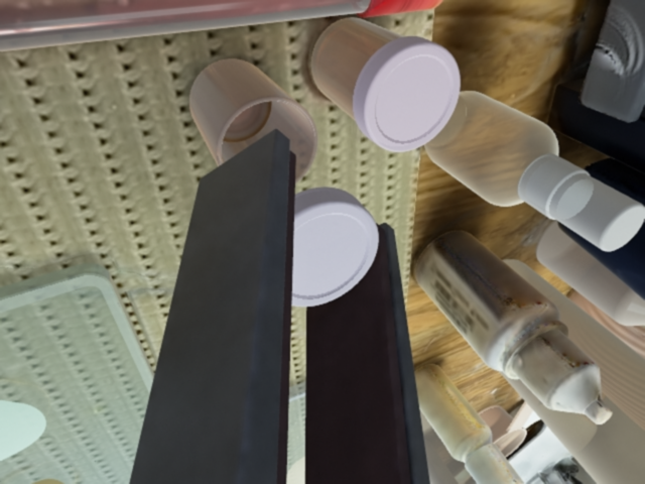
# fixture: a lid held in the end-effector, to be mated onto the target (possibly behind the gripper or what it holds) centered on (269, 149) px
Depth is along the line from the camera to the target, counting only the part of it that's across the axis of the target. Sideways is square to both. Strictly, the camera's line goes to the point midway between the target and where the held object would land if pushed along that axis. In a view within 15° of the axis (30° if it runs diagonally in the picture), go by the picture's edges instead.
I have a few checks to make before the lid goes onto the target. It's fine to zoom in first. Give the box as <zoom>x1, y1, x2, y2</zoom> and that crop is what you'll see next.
<zoom>130, 0, 460, 330</zoom>
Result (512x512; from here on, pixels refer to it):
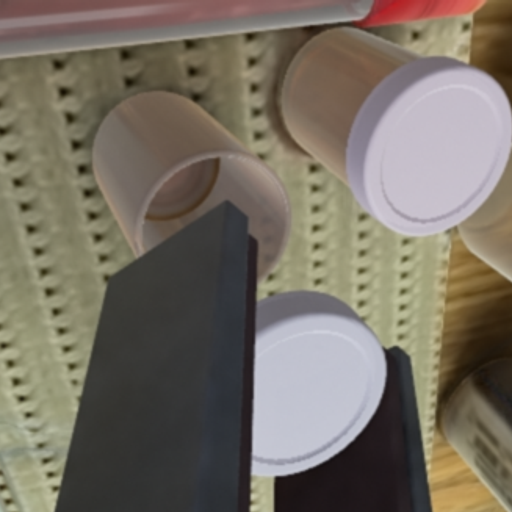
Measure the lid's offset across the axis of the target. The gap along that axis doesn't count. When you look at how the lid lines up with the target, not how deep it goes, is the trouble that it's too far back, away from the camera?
Yes
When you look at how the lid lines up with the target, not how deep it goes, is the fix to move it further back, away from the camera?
No
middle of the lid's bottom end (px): (282, 375)
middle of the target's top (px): (217, 232)
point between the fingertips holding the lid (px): (269, 325)
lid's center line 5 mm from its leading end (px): (299, 398)
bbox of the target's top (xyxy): [136, 151, 292, 305]
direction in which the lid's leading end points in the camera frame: [-0.41, -0.54, 0.74]
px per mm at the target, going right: 7.7
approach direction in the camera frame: [-0.40, -0.54, 0.74]
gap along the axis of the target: 16.9 mm
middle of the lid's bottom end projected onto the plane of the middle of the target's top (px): (236, 310)
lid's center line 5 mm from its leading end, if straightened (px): (299, 398)
